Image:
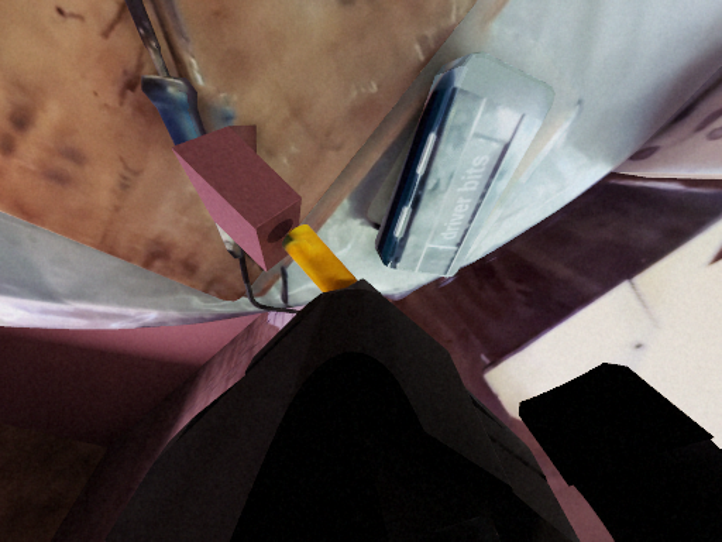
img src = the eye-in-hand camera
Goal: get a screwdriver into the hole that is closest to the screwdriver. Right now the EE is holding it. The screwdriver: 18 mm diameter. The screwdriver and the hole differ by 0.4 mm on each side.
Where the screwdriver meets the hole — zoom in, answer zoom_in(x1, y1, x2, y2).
zoom_in(240, 160, 390, 310)
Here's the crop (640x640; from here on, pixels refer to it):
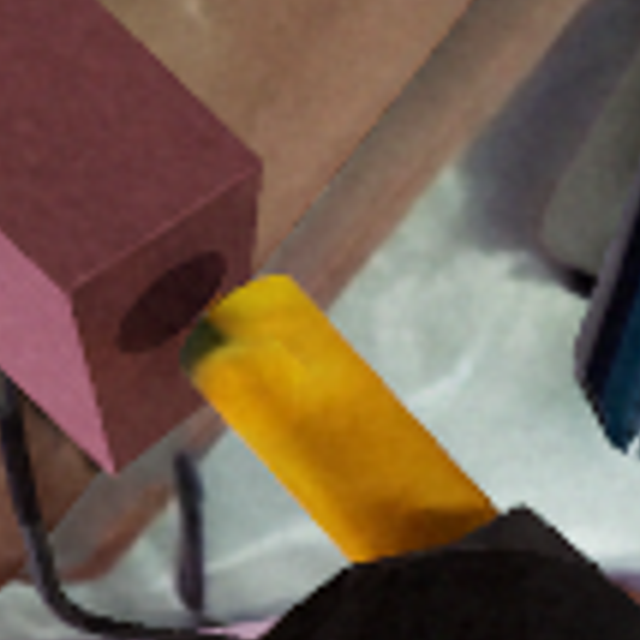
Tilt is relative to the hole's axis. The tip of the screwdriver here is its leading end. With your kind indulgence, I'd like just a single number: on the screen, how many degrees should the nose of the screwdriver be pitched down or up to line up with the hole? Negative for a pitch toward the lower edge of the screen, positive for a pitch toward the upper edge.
-4°
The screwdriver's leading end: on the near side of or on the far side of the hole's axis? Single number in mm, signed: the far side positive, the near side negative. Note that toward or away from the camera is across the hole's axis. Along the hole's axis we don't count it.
-8
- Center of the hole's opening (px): (173, 304)
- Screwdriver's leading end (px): (213, 297)
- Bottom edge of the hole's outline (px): (121, 352)
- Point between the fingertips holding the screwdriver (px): (497, 590)
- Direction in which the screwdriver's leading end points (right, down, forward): [-0.67, -0.74, 0.08]
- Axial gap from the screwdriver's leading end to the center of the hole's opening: 6 mm
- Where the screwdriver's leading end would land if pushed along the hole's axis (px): (180, 264)
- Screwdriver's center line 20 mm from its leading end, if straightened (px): (326, 406)
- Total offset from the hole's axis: 9 mm
